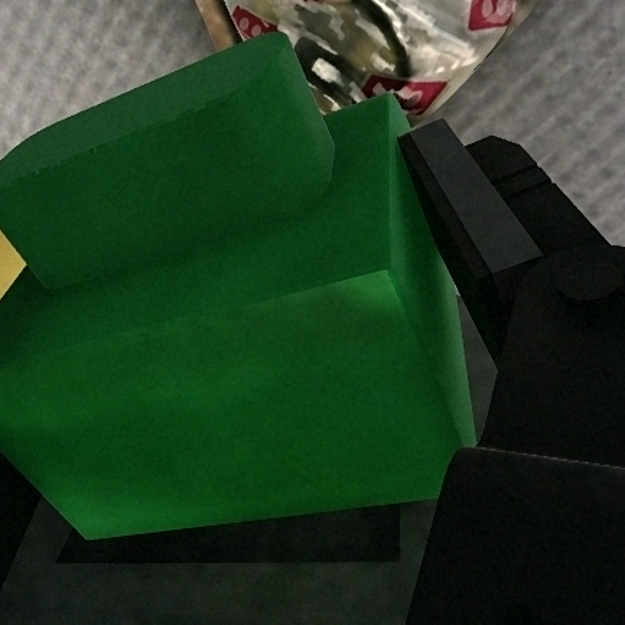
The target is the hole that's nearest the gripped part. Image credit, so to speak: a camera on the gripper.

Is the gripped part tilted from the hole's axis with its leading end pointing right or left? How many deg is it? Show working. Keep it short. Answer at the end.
Leading end at (285, 368)
50 mm back along its center line: (147, 131)
If it were straight, that would be at (196, 105)
The difference has a component of 55.8 px left
At about 6.84 px/mm, that's 55.8 / 6.84 = 8.2 mm
Its back end leans asin(8.2 / 50) = 9° that way, so its leading end points right
Final answer: Right, 9°

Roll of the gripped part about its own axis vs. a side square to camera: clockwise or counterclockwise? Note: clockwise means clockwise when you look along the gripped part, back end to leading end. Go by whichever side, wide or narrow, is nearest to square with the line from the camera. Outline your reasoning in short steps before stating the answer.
Across its leading end, its midline runs from (141, 399) to (461, 330)
Square to the camera, that would run from (133, 458) to (433, 280)
So it's rolled about 28° clockwise
Final answer: Clockwise

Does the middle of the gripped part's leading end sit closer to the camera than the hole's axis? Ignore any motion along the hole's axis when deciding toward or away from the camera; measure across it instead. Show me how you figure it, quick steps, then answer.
Leading end at (285, 368), hole at (248, 433)
Gap along the axis ≈ 24.7 mm
Pushed straight in, it lands at (318, 465)
Its miss has a component of 54.9 px closer to the camera
Scale that way ≈ 3.35 px/mm
Offset = 54.9 / 3.35 = 16.4 mm
Final answer: Yes

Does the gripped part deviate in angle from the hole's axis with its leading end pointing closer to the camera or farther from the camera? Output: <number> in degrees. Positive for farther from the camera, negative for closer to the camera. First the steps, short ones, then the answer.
If it were straight, the gripped part would be seen about 54° from end-on
It's seen about 51° from end-on
Its back end leans 54 - 51 = 3° closer to the camera, so its leading end points farther from the camera
Final answer: 3

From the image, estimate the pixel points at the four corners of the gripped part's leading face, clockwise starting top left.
(179, 302), (447, 229), (484, 492), (84, 540)

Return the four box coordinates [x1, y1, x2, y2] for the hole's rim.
[54, 330, 402, 563]

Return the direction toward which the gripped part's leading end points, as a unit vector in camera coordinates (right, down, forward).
[0.42, 0.77, 0.48]

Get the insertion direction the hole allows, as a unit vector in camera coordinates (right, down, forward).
[0.28, 0.86, 0.43]

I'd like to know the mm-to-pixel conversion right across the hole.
4.6

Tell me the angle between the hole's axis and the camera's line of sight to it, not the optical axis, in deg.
50°

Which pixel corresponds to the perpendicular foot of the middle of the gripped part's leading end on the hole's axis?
(213, 344)
